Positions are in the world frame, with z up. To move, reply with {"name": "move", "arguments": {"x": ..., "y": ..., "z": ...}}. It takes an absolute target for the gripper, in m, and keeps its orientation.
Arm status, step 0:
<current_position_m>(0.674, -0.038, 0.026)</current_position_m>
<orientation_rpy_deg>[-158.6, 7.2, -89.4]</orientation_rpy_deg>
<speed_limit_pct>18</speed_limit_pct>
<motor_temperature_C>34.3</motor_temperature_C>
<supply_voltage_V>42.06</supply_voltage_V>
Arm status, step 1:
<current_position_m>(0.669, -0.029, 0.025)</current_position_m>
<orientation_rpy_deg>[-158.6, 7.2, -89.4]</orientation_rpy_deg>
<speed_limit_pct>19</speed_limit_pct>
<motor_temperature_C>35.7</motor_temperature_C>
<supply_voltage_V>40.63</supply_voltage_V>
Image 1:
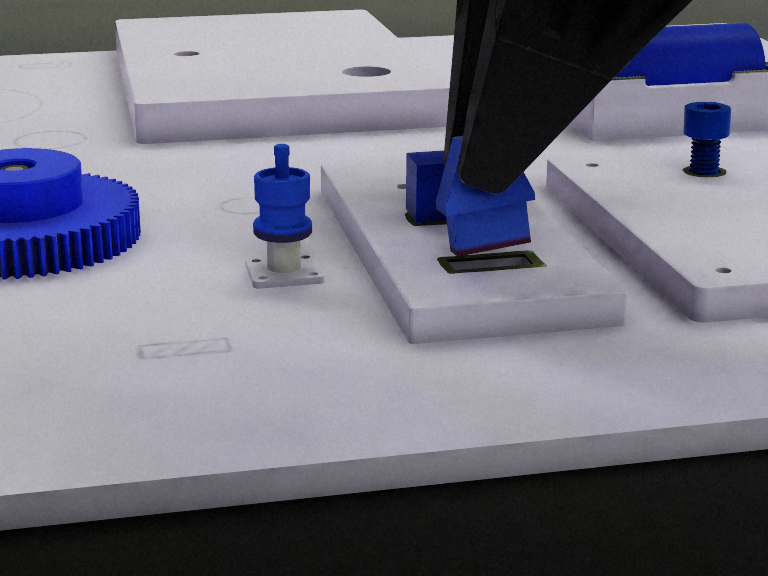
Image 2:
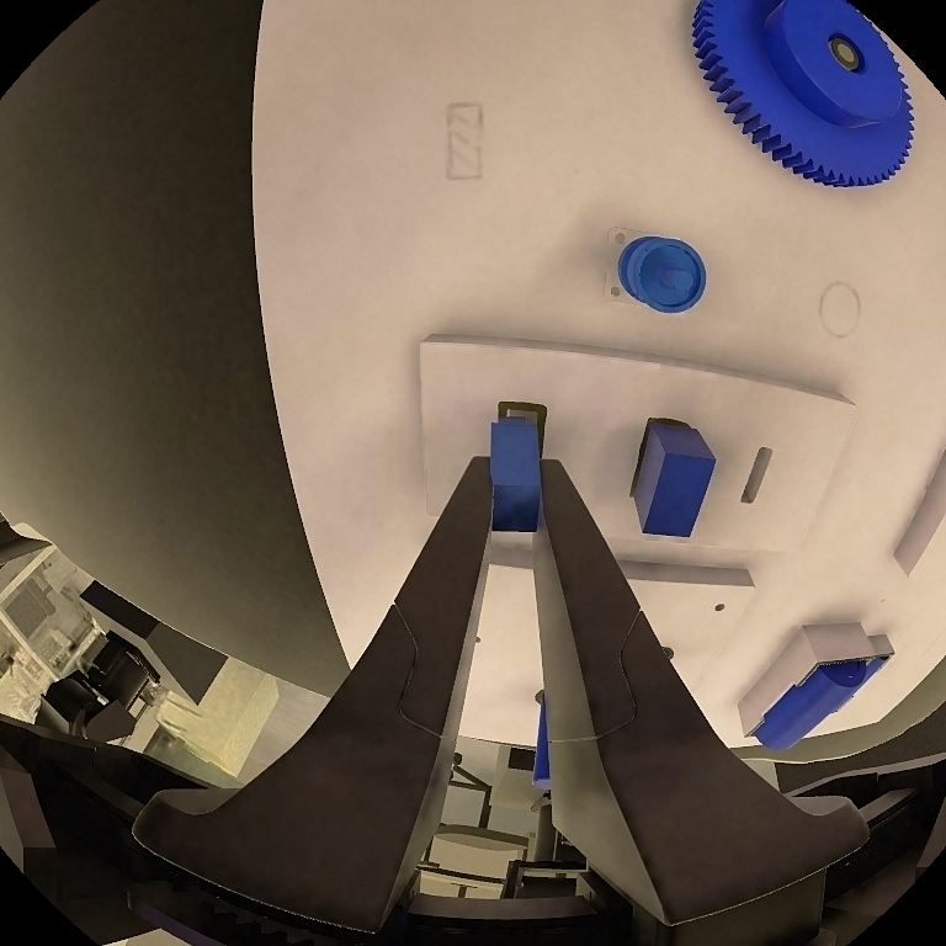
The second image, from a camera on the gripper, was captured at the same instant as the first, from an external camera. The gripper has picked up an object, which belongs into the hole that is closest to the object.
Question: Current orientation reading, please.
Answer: [-158.6, 7.2, -89.4]

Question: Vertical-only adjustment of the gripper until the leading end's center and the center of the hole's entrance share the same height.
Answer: {"name": "move", "arguments": {"x": 0.669, "y": -0.029, "z": 0.021}}

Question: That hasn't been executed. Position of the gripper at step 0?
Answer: (0.674, -0.038, 0.026)
